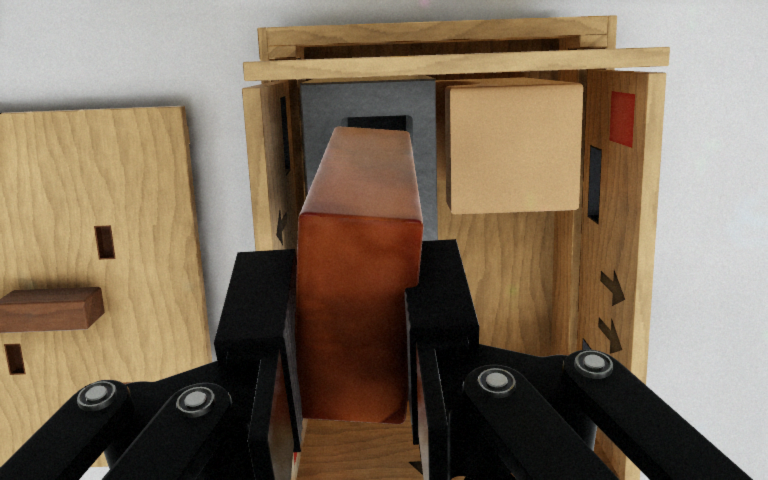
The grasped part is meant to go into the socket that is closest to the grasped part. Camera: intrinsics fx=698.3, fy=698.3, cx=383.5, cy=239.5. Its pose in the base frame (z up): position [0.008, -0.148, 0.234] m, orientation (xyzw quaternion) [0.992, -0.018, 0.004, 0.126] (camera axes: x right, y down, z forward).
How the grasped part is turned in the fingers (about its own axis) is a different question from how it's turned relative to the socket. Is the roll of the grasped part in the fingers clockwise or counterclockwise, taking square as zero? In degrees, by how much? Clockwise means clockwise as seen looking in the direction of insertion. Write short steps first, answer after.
Across its leading end, its midline runs from [331, 194] to [404, 199]
Square in the fingers, that would run from [331, 199] to [404, 195]
So it's rolled about 7° clockwise
=> 7° clockwise
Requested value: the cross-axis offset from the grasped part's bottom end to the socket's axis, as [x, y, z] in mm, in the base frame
[2.4, 0.1, 0.0]
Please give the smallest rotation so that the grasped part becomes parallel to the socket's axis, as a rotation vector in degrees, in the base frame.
[-5, 1, 0]
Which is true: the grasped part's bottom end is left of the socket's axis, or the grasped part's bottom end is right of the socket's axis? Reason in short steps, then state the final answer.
Leading end at [367, 197], socket at [378, 181]
Gap along the axis ≈ 17.8 mm
Pushed straight in, it lands at [368, 182]
Its miss has a component of 10.3 px left
Scale that way ≈ 4.37 px/mm
Offset = 10.3 / 4.37 = 2.4 mm
=> left
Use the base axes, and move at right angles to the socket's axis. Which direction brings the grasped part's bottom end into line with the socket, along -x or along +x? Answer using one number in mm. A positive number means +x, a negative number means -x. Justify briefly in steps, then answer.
Move right ≈ 2.4 mm, along [1.00, -0.04, 0.00]
Move down in the image ≈ -0.2 mm, along [-0.04, -1.00, 0.00]
x: 2.4 × 1.0 + -0.2 × -0.04 = 2.4 mm
=> 2.4
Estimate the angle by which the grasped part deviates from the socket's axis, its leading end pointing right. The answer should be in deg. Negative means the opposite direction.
1
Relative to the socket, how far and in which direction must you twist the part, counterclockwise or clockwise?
Twist it 6° counterclockwise.
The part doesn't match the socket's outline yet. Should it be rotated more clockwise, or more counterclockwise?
It should be rotated more counterclockwise.
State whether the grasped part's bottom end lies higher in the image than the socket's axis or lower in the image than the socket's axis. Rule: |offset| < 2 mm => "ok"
ok
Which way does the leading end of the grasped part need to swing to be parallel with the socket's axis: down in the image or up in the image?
down
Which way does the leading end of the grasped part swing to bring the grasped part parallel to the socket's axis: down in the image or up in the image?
down
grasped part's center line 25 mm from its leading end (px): [363, 237]
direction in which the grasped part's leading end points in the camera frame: [0.01, -0.33, 0.94]
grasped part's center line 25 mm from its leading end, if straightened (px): [366, 225]
